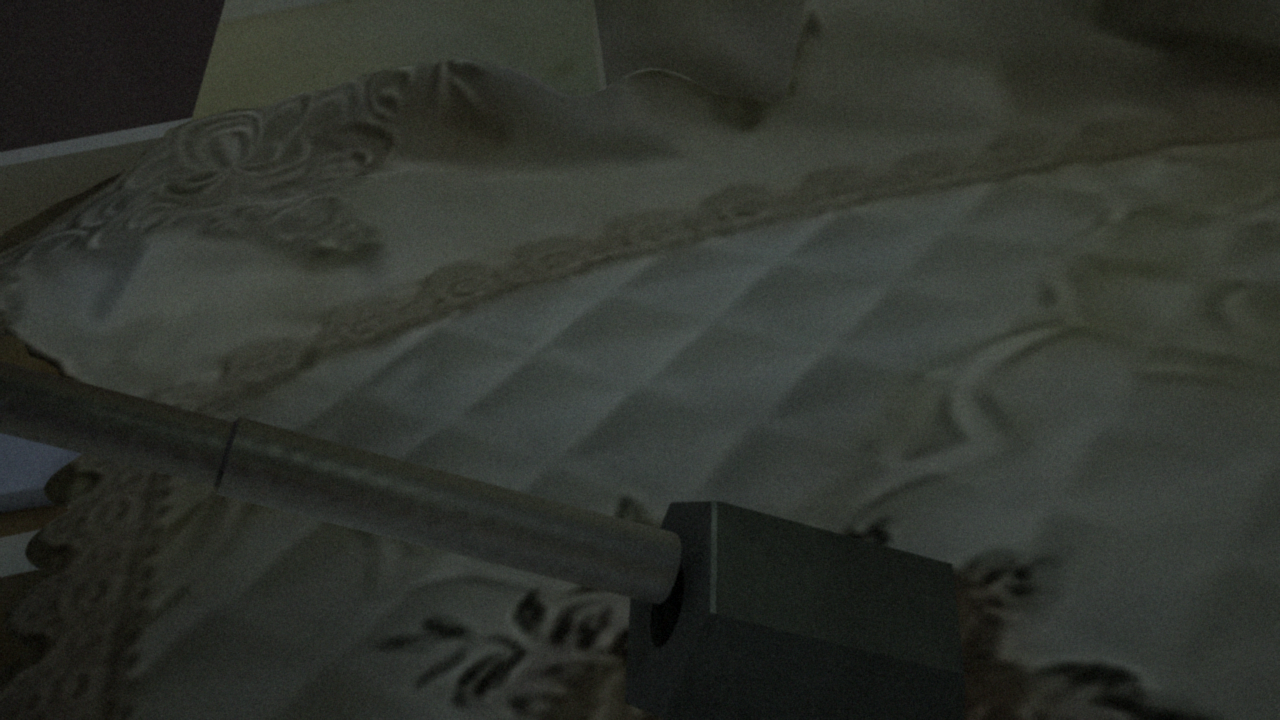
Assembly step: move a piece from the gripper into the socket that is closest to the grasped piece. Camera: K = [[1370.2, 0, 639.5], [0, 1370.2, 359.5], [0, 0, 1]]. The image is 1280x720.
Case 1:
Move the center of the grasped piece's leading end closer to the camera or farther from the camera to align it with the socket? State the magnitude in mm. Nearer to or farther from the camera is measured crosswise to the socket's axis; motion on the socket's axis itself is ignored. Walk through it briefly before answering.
Leading end at [666, 568], socket at [666, 604]
Gap along the axis ≈ 2.6 mm
Pushed straight in, it lands at [687, 573]
Its miss has a component of 12.8 px closer to the camera
Scale that way ≈ 2.92 px/mm
Offset = 12.8 / 2.92 = 4.4 mm
Answer: Farther, 4.4 mm
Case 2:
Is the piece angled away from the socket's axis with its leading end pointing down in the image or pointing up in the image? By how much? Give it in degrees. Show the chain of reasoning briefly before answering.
Leading end at [666, 568]
50 mm back along its center line: [223, 454]
If it were straight, that would be at [222, 456]
The difference has a component of 2.0 px up in the image
At about 9.77 px/mm, that's 2.0 / 9.77 = 0.2 mm
Its rear end leans asin(0.2 / 50) = 0° that way
Answer: 0 degrees
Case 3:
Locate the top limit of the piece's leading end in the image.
[675, 532]
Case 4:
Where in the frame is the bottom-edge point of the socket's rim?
[656, 647]
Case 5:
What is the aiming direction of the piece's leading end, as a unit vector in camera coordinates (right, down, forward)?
[0.92, 0.28, 0.28]
